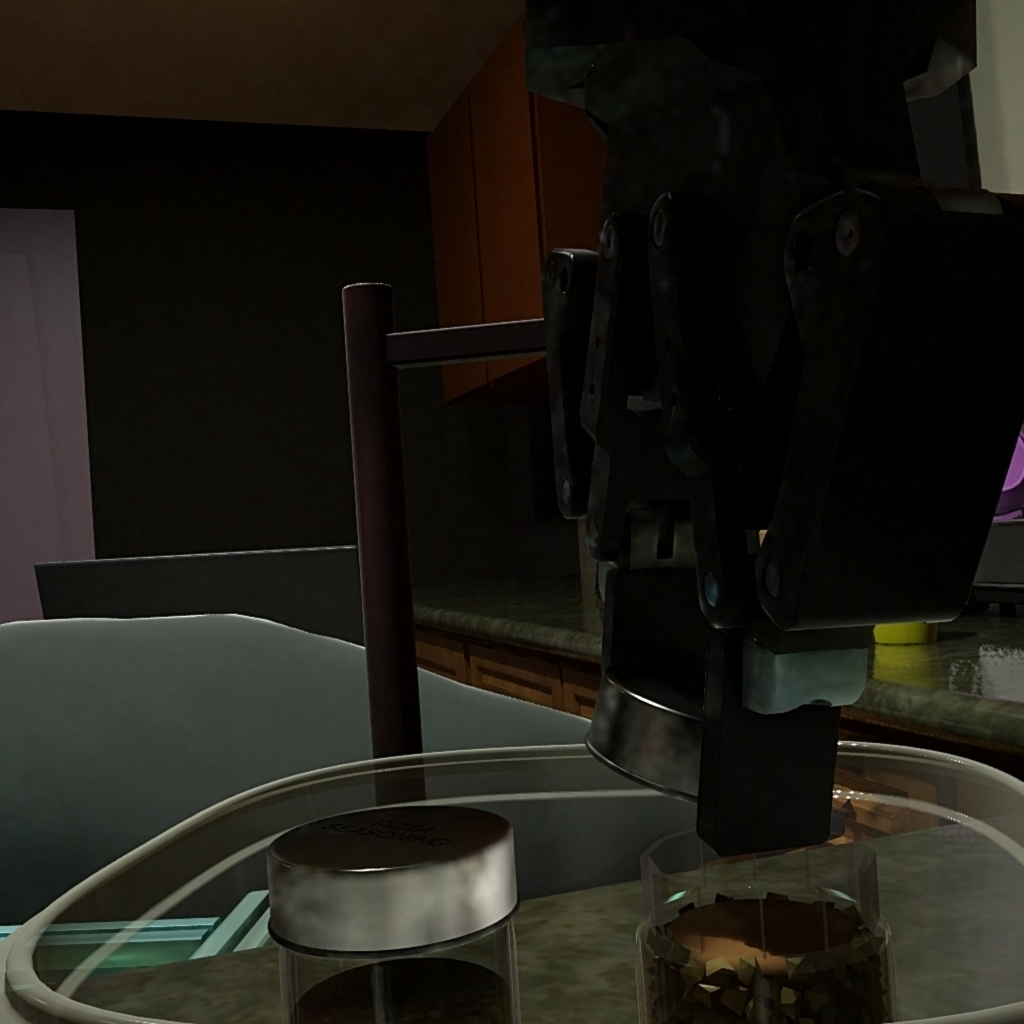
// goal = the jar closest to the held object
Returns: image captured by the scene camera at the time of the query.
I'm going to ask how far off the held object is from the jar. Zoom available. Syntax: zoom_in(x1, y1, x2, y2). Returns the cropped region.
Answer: zoom_in(420, 454, 990, 1024)
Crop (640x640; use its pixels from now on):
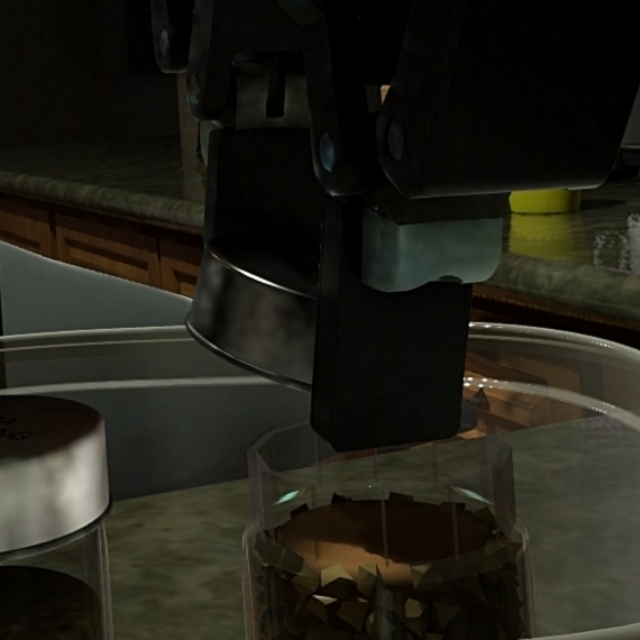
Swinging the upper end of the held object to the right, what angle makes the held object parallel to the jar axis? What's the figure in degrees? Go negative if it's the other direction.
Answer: -17
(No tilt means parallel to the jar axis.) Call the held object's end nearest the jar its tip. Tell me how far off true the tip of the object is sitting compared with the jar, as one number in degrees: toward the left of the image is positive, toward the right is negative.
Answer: 17°
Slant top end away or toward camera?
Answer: away
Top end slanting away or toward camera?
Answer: toward
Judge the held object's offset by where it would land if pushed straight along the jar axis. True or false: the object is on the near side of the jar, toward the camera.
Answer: False
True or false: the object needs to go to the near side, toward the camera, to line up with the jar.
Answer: True
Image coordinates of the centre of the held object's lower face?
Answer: (316, 355)
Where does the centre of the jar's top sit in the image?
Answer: (376, 447)
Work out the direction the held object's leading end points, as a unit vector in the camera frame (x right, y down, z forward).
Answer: [-0.21, 0.97, 0.10]
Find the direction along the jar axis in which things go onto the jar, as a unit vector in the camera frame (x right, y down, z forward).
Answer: [0.07, 1.00, -0.01]
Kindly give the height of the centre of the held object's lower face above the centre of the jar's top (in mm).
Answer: 9 mm
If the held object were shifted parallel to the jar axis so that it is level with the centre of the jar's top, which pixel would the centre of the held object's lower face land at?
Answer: (319, 408)
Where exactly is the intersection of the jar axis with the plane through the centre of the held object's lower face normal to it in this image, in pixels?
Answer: (372, 388)
